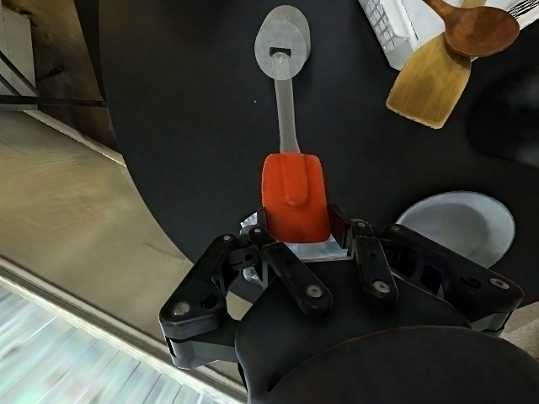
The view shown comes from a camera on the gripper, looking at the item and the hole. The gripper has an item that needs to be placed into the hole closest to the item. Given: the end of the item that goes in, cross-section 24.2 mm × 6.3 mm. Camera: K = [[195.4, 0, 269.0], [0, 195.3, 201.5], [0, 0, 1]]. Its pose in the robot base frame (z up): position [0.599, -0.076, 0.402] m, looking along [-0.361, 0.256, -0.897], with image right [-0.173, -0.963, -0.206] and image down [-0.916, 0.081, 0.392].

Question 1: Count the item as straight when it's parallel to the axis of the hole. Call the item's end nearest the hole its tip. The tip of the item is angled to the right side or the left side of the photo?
It is angled to the left side.
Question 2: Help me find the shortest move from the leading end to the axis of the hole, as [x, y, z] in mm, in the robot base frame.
[0.0, 0.1, 0.0]
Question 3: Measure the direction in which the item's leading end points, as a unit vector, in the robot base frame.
[0.69, 0.08, -0.72]
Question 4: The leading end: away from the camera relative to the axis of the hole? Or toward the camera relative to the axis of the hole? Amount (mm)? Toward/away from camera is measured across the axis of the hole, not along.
0 mm
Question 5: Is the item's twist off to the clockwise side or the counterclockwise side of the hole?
clockwise
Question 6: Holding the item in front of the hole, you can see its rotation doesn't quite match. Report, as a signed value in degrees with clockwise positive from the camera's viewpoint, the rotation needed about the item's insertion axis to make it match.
-5 degrees
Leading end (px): [280, 53]
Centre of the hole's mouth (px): [280, 53]
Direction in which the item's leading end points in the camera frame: [-0.05, -0.91, 0.41]
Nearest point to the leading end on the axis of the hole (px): [279, 53]
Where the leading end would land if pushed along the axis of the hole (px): [280, 53]
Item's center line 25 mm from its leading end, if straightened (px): [276, 63]
